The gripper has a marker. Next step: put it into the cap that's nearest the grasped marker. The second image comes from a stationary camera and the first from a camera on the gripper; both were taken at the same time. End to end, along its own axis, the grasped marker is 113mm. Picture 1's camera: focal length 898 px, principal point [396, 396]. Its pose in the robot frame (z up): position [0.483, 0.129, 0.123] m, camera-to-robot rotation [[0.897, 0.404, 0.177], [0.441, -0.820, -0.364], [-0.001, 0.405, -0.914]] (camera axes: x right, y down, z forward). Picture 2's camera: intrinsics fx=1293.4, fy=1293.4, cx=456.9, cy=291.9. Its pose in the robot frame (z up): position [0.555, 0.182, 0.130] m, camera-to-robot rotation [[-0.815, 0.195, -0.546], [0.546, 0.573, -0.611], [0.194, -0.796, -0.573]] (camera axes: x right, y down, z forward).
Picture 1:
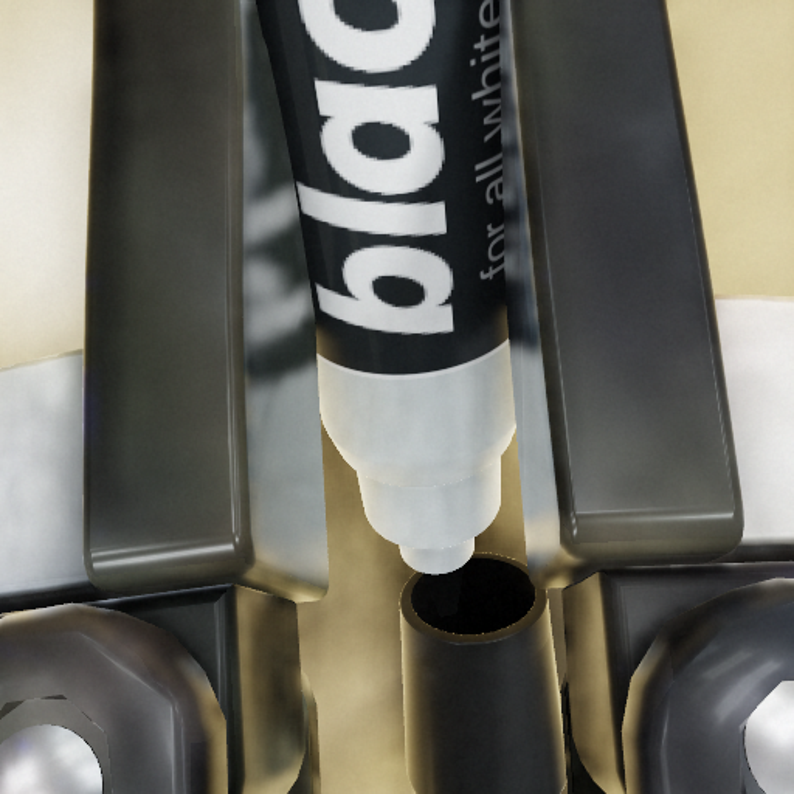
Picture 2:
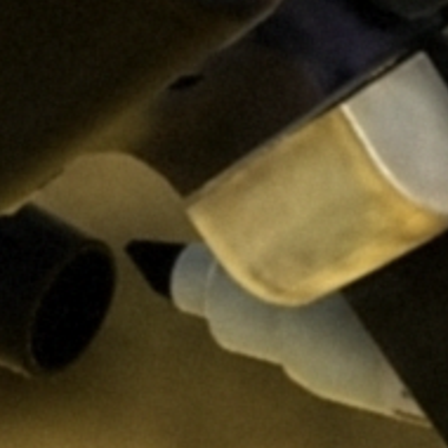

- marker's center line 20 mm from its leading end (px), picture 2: [307, 296]
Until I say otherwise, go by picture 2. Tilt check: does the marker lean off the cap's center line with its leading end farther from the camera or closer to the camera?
farther
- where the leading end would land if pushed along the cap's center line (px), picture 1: [448, 641]
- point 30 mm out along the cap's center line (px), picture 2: [330, 431]
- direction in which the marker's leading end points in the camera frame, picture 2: [-0.92, -0.20, 0.35]
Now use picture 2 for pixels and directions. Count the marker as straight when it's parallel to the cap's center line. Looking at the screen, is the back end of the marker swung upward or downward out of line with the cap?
upward
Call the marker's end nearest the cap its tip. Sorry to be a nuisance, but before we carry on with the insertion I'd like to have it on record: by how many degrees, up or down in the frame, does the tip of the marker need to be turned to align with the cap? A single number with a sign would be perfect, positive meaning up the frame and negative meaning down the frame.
+9°
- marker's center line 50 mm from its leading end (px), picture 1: [388, 71]
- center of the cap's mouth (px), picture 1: [472, 593]
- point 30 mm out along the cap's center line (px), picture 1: [451, 323]
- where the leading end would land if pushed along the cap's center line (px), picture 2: [93, 238]
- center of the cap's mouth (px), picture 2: [72, 310]
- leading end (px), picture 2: [131, 255]
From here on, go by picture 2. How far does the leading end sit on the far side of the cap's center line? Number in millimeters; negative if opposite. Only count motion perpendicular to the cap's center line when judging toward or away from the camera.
-3
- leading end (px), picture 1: [444, 603]
